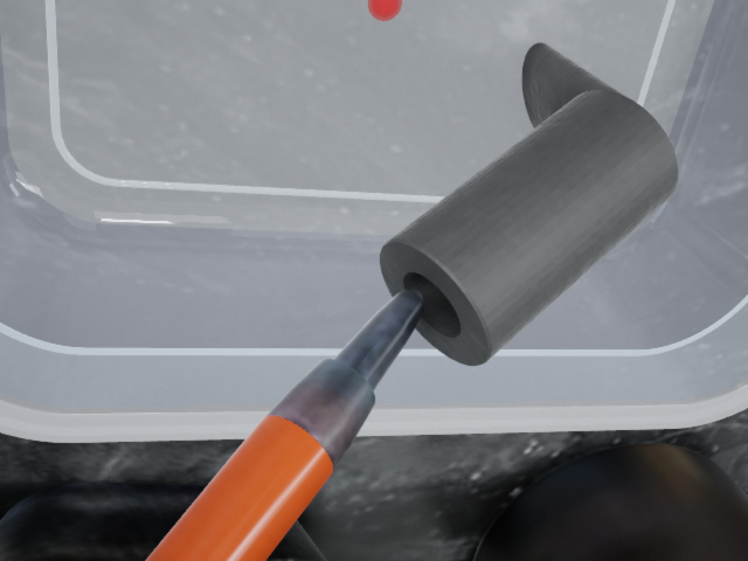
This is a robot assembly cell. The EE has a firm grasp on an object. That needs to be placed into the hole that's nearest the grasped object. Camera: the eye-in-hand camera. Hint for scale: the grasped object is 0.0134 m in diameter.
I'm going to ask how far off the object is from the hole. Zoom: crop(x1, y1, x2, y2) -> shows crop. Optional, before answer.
crop(110, 161, 510, 561)
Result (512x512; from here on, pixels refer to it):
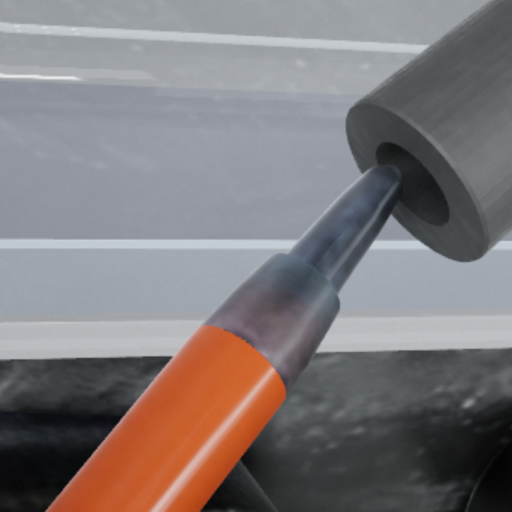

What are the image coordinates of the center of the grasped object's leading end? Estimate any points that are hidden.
(394, 170)

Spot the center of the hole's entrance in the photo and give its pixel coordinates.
(412, 184)

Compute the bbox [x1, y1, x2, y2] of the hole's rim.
[375, 141, 449, 226]

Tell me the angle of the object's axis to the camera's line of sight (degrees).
54°

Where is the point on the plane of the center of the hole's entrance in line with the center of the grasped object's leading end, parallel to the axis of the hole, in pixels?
(401, 164)

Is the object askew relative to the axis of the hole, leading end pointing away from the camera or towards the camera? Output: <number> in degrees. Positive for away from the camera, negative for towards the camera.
13

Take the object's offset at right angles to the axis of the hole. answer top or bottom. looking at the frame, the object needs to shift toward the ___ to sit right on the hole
bottom

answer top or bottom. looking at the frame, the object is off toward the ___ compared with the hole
top

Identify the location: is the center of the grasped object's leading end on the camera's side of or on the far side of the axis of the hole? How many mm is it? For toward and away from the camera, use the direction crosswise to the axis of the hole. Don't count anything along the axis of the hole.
camera's side, 1.5 mm

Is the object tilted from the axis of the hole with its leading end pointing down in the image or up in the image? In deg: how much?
up, 10°

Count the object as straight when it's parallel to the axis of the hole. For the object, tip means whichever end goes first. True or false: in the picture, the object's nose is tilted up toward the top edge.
True
